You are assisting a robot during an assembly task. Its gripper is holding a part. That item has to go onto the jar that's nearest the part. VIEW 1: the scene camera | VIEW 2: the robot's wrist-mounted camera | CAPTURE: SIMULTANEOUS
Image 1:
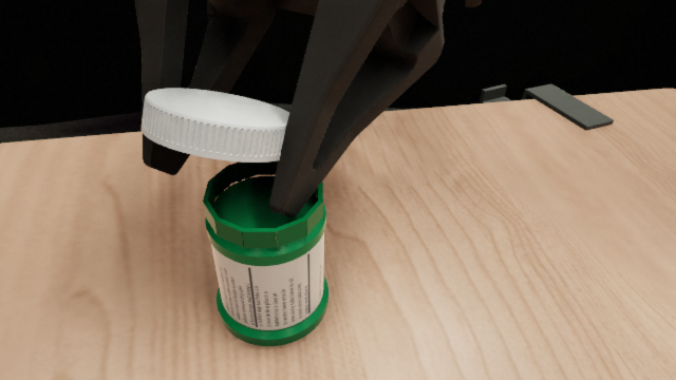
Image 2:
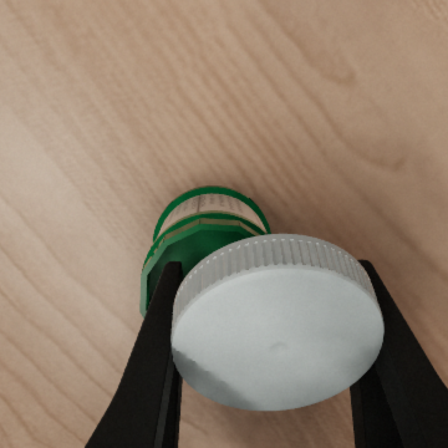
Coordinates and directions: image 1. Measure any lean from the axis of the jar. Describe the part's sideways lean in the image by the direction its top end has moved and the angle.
Right, 15°
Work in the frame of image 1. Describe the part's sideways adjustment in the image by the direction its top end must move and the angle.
Left, 15°
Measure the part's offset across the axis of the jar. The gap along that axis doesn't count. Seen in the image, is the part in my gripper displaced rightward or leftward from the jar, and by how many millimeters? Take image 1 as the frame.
Leftward, 10.8 mm
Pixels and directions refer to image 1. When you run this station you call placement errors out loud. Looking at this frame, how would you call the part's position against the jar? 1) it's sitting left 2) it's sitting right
1
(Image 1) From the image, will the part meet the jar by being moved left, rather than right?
No
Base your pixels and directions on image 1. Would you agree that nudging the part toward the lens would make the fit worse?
No
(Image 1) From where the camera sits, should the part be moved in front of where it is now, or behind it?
in front
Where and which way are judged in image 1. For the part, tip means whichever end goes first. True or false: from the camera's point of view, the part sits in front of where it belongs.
False
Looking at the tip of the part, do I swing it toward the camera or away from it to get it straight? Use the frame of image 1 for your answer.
Away
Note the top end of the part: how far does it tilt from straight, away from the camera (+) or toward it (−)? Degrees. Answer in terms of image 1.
18°
